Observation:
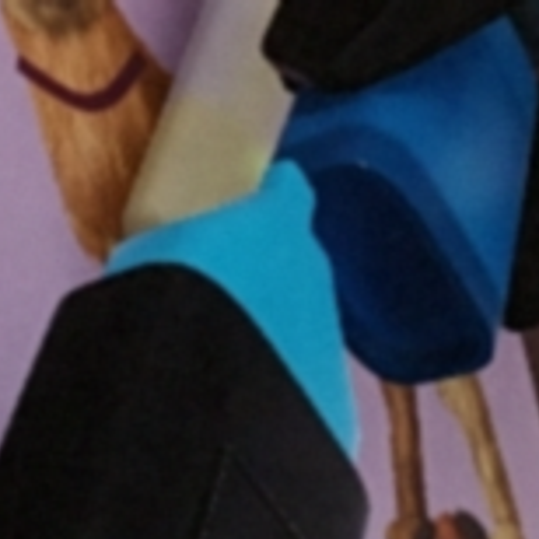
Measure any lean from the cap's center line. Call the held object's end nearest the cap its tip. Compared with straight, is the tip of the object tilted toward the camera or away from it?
The tip is tilted 6.0° away from the camera.
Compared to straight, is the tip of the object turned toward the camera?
No
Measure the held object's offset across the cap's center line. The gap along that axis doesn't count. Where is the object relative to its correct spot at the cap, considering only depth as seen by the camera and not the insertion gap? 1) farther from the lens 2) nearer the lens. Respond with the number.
2
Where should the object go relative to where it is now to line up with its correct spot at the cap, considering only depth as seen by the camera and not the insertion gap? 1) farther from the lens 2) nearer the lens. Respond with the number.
1
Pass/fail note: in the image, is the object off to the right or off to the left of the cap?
Off to the left
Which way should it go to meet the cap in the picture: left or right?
Right
